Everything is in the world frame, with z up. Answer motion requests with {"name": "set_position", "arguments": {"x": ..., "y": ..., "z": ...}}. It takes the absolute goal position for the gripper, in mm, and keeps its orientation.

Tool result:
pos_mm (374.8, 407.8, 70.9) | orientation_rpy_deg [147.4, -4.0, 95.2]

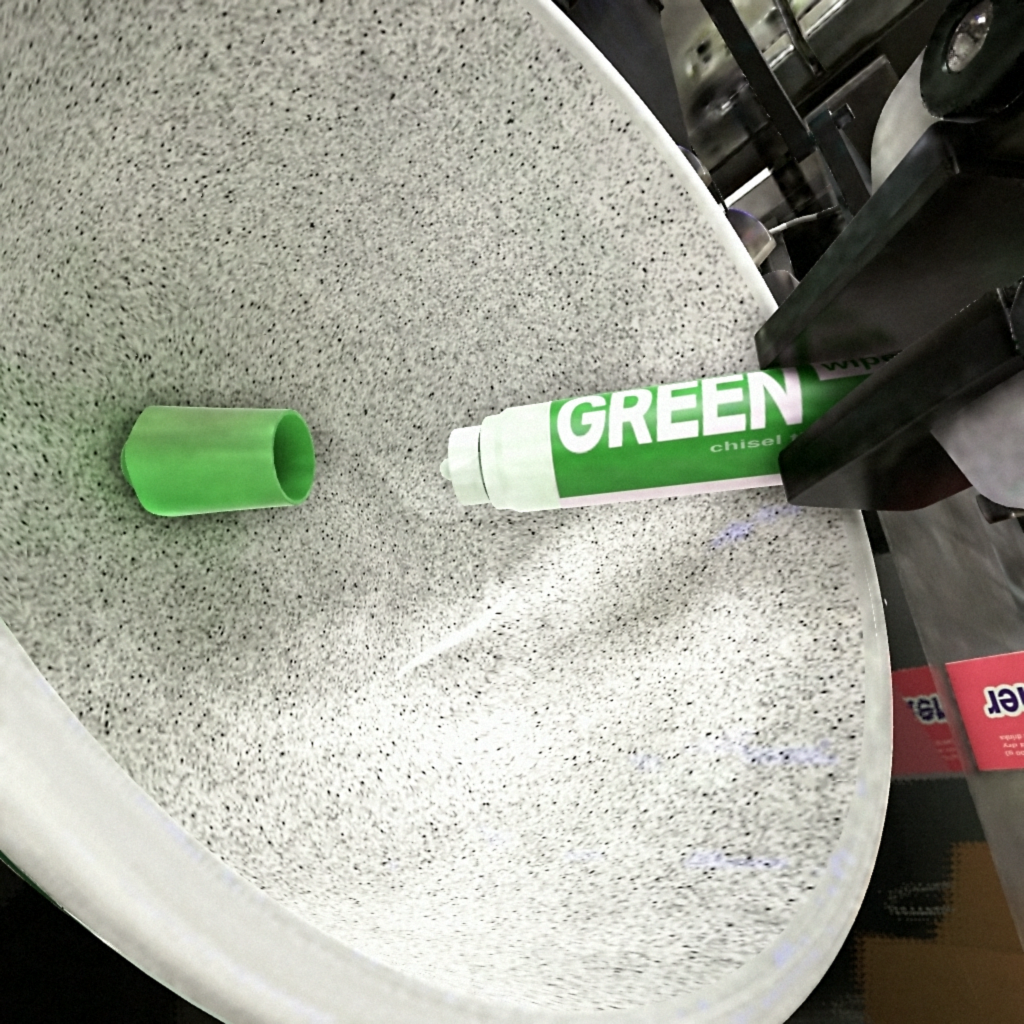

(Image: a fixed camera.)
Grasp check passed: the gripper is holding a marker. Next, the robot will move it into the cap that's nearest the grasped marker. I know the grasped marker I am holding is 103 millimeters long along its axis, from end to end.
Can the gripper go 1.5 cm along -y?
{"name": "set_position", "arguments": {"x": 374.8, "y": 392.8, "z": 70.9}}

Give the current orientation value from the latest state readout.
[147.4, -4.0, 95.2]
